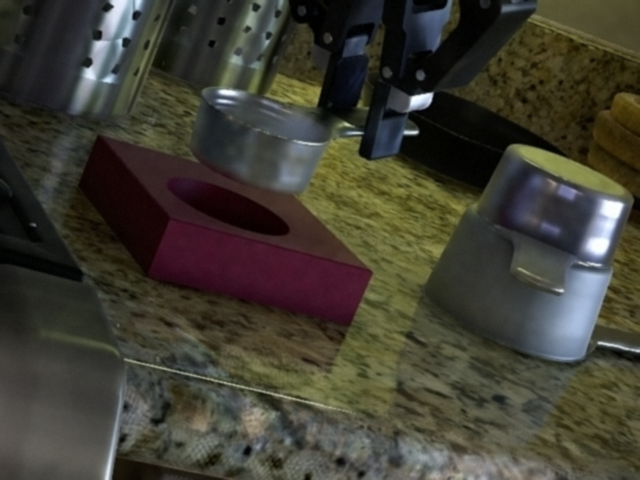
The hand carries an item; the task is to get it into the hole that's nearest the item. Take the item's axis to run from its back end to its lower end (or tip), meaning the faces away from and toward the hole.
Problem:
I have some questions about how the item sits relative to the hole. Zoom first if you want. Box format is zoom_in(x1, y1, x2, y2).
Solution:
zoom_in(90, 10, 350, 270)
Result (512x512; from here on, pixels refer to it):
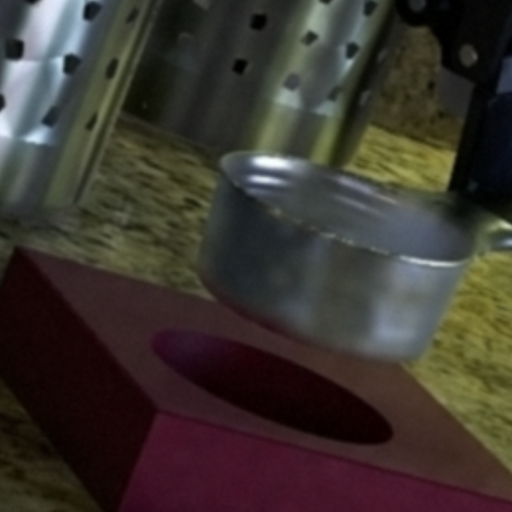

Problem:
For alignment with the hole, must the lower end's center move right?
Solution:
No

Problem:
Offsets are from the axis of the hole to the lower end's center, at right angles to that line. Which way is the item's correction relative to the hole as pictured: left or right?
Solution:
Left

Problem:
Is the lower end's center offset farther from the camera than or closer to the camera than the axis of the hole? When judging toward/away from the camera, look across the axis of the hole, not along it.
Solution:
Farther

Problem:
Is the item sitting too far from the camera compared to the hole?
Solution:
Yes

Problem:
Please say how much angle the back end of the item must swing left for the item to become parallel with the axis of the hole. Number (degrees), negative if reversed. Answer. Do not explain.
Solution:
-2

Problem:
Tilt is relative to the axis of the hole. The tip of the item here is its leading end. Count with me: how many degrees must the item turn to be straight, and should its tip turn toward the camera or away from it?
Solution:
3 degrees, toward the camera.

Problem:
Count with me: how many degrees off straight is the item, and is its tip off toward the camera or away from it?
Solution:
3 degrees, away from the camera.
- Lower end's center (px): [309, 313]
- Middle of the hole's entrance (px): [271, 386]
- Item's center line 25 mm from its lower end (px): [347, 209]
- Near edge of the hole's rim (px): [259, 416]
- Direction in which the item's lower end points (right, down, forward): [-0.34, 0.89, 0.29]
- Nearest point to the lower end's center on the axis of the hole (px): [301, 313]
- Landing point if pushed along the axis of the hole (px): [280, 385]
